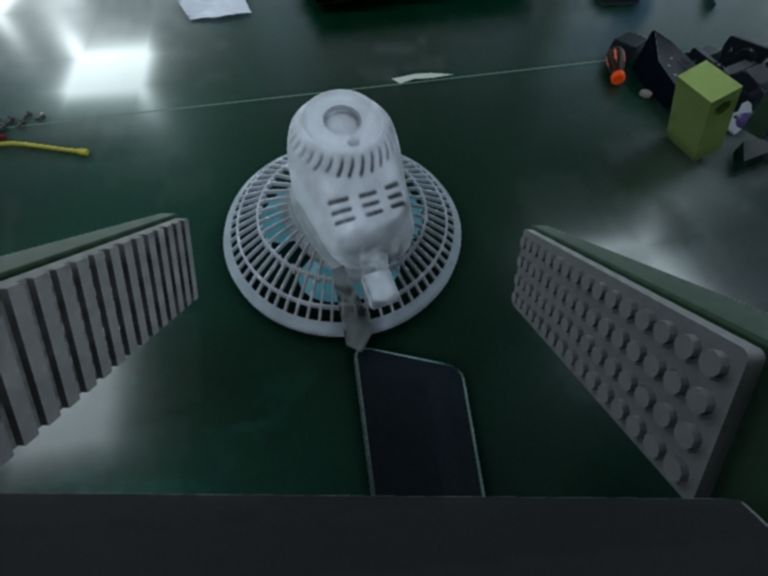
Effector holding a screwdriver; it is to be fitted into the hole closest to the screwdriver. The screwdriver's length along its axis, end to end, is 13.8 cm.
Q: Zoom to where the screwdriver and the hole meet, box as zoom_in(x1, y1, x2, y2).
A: zoom_in(668, 50, 768, 150)
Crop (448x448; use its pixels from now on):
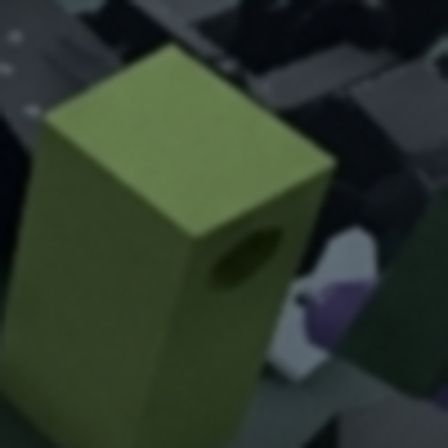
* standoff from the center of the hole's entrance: 18 mm
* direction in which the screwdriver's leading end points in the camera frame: [-0.26, -0.71, 0.66]
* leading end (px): (324, 302)
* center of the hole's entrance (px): (243, 260)
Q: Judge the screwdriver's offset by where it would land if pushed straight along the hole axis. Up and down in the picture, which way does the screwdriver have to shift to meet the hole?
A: Down
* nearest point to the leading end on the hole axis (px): (299, 304)
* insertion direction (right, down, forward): [-0.26, -0.80, 0.53]
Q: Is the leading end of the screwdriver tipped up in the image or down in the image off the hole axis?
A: down
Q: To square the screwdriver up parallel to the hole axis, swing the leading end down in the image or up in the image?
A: up
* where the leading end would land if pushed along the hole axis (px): (268, 259)
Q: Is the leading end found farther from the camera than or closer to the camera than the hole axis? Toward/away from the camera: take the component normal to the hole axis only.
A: farther
